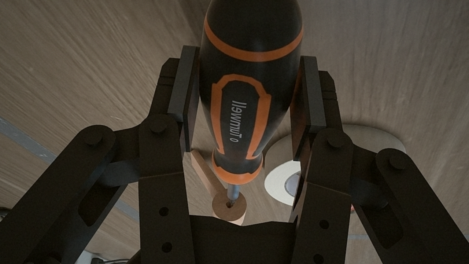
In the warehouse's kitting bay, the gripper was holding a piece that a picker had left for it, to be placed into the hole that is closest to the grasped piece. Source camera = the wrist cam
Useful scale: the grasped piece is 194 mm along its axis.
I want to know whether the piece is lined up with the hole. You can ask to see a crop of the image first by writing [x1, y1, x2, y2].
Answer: [170, 160, 270, 260]
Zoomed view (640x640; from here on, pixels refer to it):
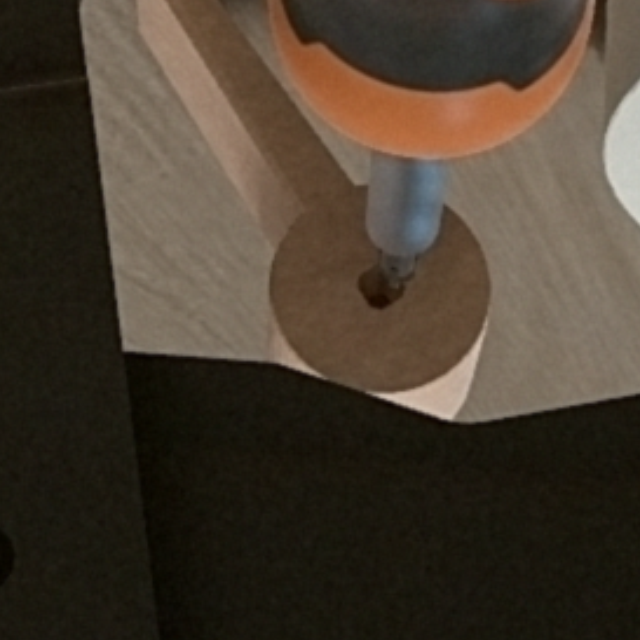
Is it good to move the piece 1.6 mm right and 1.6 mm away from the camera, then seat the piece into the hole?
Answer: Not yet. That move goes the wrong way. Move the piece 1.6 mm left and 1.6 mm away from the camera. Then guide it straight in.
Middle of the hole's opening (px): (381, 285)
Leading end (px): (395, 280)
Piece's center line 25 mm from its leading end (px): (405, 204)
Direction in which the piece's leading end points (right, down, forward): [-0.05, 0.52, 0.86]
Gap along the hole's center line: 6.8 mm
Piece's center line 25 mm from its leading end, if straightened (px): (408, 200)
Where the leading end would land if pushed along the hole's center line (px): (392, 300)
